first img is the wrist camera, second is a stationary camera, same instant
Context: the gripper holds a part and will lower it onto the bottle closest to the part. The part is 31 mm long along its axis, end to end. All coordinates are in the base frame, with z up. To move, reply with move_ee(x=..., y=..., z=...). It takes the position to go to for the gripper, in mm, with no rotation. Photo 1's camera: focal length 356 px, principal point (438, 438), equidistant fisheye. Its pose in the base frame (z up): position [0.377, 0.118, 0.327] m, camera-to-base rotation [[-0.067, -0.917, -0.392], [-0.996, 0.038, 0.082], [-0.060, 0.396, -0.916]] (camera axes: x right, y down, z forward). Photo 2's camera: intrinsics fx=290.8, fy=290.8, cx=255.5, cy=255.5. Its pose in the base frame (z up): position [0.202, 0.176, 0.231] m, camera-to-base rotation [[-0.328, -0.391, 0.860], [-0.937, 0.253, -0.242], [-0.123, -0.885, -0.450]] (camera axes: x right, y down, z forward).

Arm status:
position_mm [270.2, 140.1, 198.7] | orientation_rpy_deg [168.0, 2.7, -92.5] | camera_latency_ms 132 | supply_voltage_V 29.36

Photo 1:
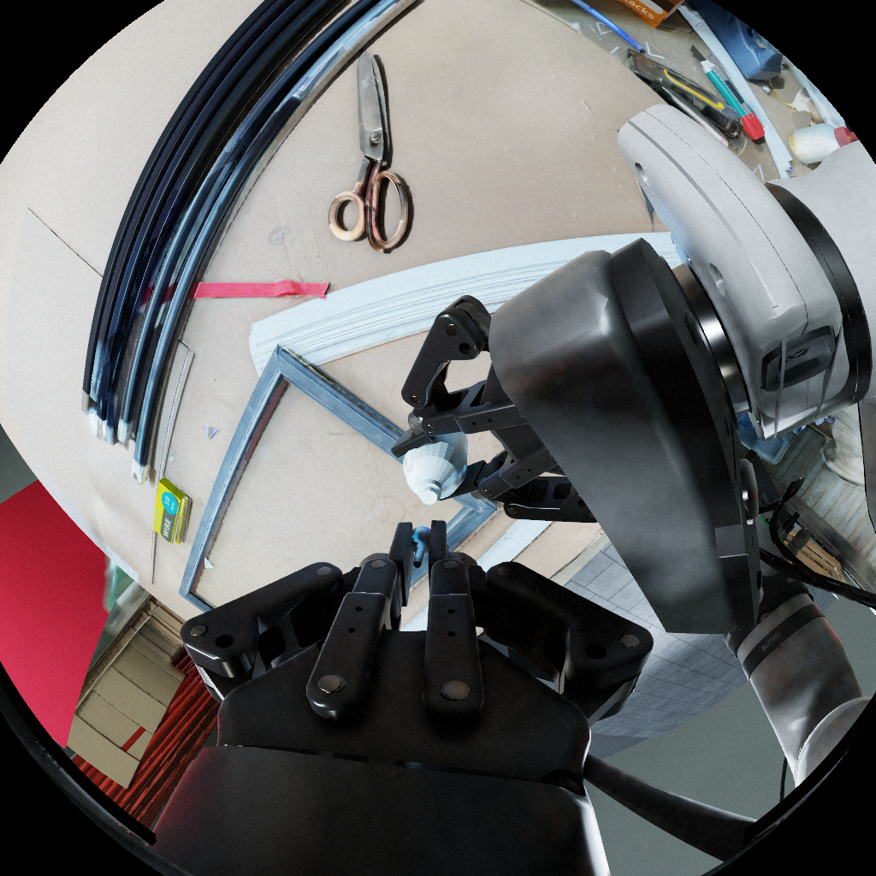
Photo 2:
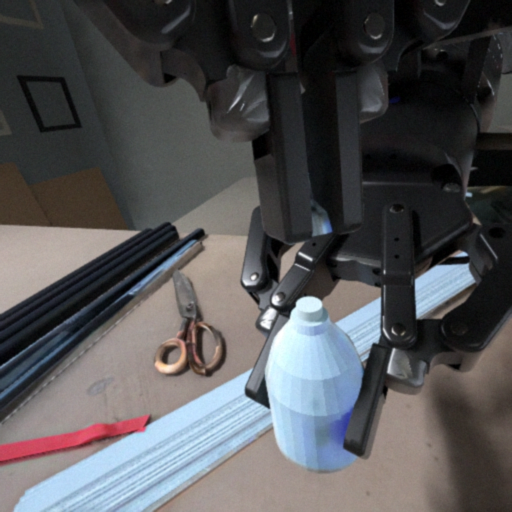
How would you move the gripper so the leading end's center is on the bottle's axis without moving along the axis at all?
move_ee(x=275.6, y=138.9, z=198.7)

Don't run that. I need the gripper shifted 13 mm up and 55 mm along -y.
move_ee(x=270.2, y=85.1, z=211.7)
